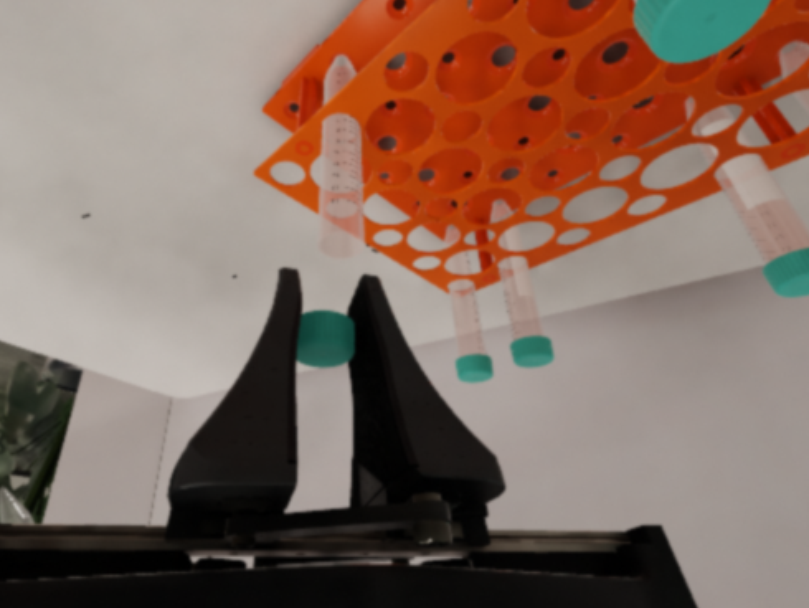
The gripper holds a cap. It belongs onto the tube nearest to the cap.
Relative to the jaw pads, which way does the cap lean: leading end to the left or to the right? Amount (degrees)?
right, 1 deg
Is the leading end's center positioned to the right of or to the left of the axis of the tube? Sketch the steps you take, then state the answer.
Leading end at (323, 326), tube at (340, 245)
Gap along the axis ≈ 29.6 mm
Pushed straight on, it lands at (325, 253)
Its miss has a component of 14.8 px to the left
Scale that way ≈ 2.76 px/mm
Offset = 14.8 / 2.76 = 5.4 mm
Answer: left
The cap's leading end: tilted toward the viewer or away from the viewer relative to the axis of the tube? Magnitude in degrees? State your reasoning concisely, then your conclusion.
Leading end at (323, 326)
10 mm back along its center line: (322, 353)
If it were straight, that would be at (321, 354)
The difference has a component of 0.7 px toward the viewer
At about 1.22 px/mm, that's 0.7 / 1.22 = 0.6 mm
Its back end leans asin(0.6 / 10) = 3° that way, so its leading end points away from the viewer
Answer: away, 3 deg
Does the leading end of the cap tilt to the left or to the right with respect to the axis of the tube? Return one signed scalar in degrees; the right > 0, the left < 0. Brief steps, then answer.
Leading end at (323, 326)
10 mm back along its center line: (322, 353)
If it were straight, that would be at (321, 354)
The difference has a component of 0.8 px to the right
At about 3.11 px/mm, that's 0.8 / 3.11 = 0.3 mm
Its back end leans asin(0.3 / 10) = 2° that way, so its leading end points to the left
Answer: -2
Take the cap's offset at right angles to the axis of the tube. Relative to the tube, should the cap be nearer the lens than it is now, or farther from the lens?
Nearer
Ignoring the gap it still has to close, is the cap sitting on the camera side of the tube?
No
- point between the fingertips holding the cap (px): (324, 291)
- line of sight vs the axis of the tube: 54 deg
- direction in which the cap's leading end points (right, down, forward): [0.00, -0.82, 0.57]
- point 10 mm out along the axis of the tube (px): (340, 269)
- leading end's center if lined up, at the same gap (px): (339, 319)
